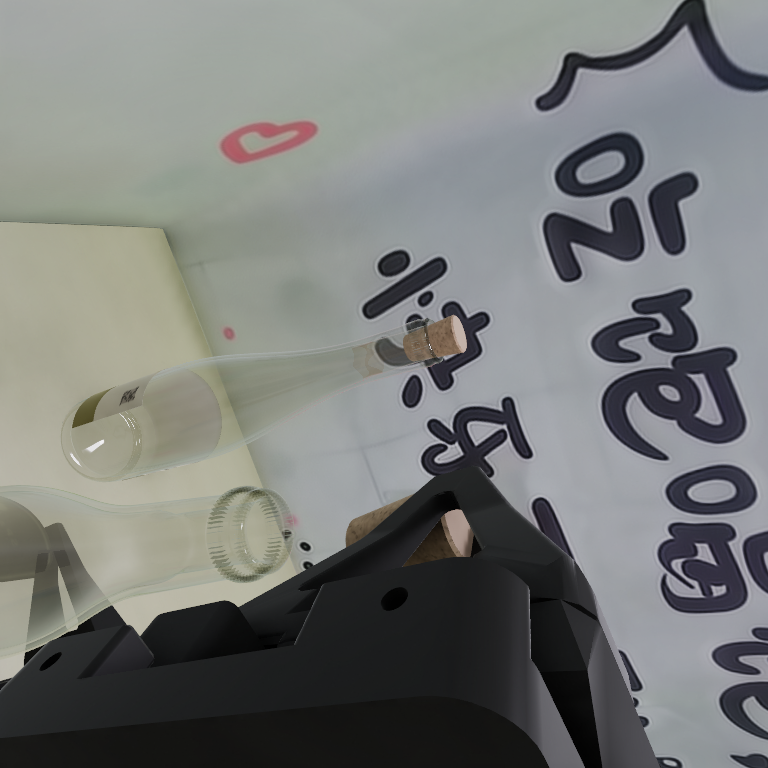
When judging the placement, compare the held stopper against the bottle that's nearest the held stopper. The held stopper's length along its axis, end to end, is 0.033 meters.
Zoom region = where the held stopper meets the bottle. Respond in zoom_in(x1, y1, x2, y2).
zoom_in(150, 378, 540, 768)
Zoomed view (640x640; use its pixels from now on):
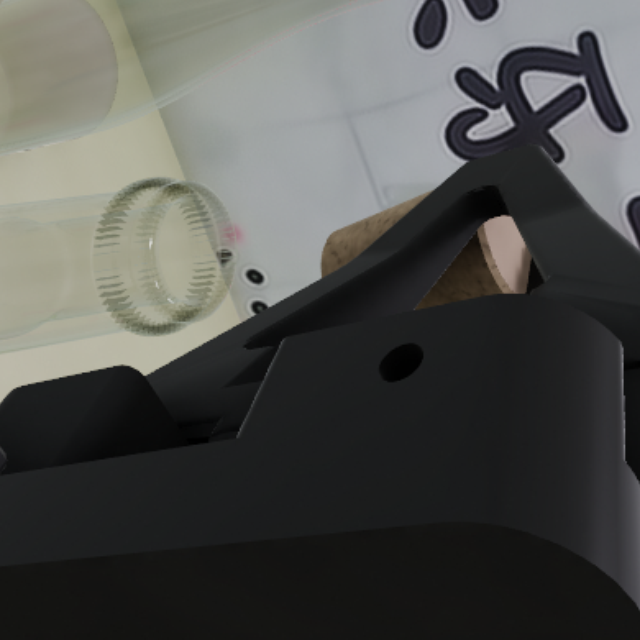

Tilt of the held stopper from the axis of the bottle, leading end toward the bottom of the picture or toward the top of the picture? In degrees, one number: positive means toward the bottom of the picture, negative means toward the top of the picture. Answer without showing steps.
7

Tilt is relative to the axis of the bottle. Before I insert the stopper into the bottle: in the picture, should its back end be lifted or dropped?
Dropped

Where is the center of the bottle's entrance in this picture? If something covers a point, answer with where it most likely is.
(198, 248)

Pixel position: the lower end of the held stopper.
(344, 276)

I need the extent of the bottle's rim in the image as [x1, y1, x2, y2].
[160, 193, 231, 305]

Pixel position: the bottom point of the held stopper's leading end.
(354, 324)

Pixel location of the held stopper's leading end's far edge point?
(367, 272)

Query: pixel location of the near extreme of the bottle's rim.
(160, 252)

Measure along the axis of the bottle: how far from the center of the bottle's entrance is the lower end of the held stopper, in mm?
34 mm

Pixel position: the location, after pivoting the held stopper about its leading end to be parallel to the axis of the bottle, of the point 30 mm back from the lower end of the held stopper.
(496, 258)

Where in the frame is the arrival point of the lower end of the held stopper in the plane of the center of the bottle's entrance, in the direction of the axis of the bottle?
(200, 294)

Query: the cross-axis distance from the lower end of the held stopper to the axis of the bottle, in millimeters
9 mm
